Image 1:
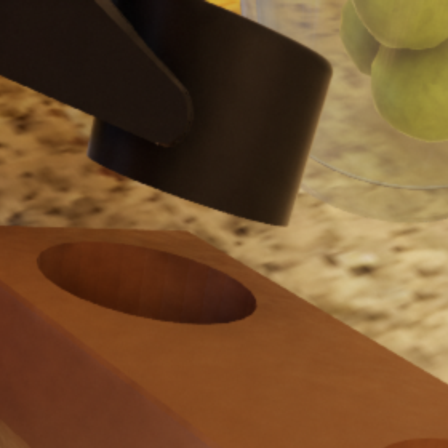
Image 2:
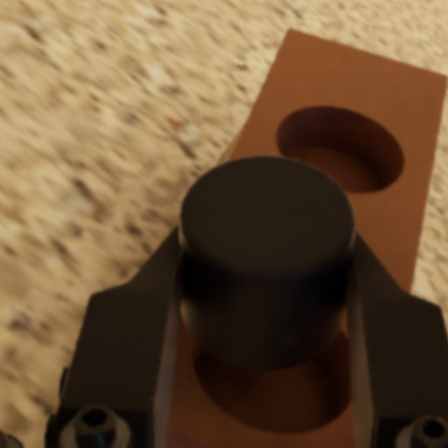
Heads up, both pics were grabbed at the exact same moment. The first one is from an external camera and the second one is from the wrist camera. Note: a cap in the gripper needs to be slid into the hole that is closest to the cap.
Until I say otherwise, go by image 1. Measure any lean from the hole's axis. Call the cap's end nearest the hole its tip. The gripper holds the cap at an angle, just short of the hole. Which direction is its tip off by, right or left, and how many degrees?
Left, 5 degrees
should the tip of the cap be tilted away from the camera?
yes
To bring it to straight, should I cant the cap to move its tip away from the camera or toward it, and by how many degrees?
Tip away from the camera, 7°
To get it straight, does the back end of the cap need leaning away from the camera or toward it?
Toward the camera
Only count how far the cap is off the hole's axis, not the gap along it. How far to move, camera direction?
4 mm toward the camera.
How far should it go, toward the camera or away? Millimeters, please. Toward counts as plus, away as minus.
+4 mm
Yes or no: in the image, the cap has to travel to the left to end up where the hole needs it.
Yes
